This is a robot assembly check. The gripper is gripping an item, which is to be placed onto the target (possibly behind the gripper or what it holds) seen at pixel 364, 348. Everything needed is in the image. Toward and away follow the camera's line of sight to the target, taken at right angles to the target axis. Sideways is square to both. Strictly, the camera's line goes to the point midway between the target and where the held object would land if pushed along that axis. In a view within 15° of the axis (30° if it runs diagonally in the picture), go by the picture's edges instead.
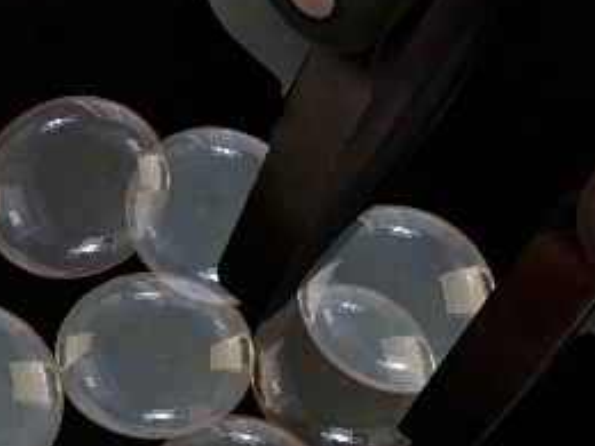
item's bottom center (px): (386, 318)
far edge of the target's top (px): (395, 308)
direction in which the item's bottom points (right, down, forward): [-0.21, 0.39, 0.90]
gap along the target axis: 0.54 cm
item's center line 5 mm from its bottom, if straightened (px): (405, 293)

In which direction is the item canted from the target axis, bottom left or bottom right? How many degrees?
3.5 degrees right

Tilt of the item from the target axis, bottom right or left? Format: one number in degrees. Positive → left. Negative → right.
-3.5

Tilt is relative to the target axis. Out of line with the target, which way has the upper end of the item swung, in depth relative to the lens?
Away from the lens

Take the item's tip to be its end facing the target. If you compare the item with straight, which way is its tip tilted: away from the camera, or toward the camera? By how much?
Toward the camera, 3.1 degrees
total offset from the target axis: 0.05 cm
